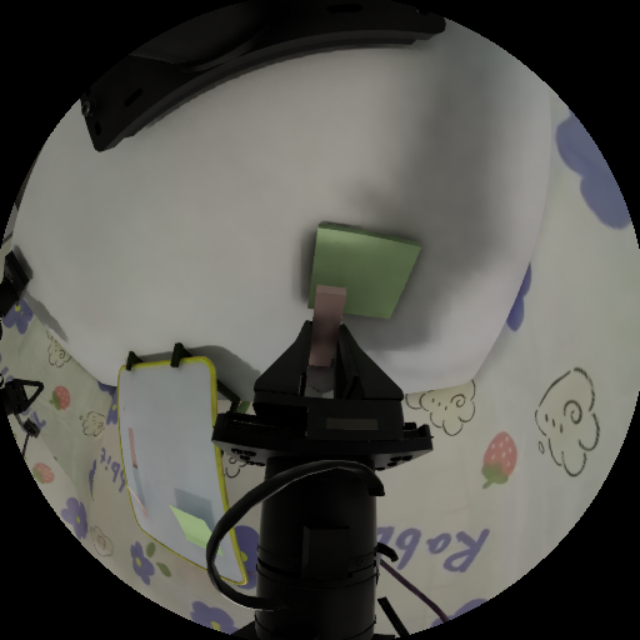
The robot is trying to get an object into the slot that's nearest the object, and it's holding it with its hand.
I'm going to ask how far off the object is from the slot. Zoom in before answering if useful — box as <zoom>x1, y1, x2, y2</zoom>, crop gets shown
<zoom>240, 270, 370, 400</zoom>
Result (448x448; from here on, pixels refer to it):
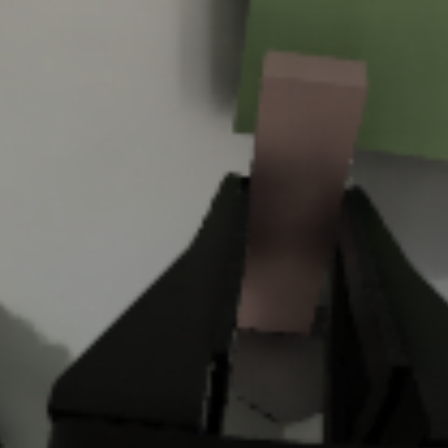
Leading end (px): [271, 317]
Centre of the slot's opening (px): [290, 318]
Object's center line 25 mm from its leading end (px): [283, 251]
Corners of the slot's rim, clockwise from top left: [252, 298], [330, 306], [330, 339], [249, 331]
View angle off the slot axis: 34°
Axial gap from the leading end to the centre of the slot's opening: 0.0023 m

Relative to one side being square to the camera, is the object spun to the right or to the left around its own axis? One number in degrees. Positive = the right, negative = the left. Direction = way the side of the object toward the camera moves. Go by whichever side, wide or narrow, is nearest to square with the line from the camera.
6

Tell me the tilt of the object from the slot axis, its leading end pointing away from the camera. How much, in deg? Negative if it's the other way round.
-5

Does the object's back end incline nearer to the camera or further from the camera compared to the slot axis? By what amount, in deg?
5° further

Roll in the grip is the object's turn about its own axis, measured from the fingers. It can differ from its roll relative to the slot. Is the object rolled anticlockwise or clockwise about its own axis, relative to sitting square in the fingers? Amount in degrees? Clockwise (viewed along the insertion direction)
1° clockwise

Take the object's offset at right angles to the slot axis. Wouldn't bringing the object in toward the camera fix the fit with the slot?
No

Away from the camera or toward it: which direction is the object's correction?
Away from the camera.

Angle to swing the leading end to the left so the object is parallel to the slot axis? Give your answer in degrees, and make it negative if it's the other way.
1
